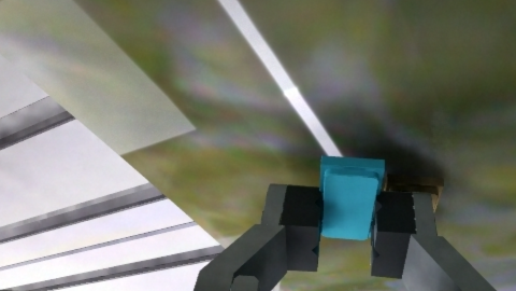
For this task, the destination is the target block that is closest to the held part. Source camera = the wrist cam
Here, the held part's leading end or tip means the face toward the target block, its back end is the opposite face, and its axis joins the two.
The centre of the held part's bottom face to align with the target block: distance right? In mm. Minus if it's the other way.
15.9
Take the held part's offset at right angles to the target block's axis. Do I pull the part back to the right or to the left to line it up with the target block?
right
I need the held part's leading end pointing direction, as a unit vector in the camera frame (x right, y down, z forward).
[0.10, -0.80, 0.60]
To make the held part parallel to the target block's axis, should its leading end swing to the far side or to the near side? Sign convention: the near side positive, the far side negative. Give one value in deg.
-1
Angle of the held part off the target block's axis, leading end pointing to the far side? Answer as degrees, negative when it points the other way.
-1
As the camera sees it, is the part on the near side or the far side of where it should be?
the near side
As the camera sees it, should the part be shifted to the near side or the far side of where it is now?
the far side
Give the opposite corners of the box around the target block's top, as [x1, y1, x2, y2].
[372, 189, 440, 272]
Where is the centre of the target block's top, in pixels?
(402, 235)
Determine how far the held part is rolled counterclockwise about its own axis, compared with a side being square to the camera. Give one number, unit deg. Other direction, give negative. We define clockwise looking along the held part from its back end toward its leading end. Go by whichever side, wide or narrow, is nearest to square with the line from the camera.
-2
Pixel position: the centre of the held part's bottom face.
(348, 195)
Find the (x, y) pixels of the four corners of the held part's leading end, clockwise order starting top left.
(321, 155), (385, 159), (371, 228), (318, 224)
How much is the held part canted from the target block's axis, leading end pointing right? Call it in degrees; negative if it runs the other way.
-1
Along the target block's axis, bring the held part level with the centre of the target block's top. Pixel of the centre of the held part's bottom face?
(349, 183)
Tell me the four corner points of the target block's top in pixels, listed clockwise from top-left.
(389, 189), (440, 193), (412, 272), (372, 268)
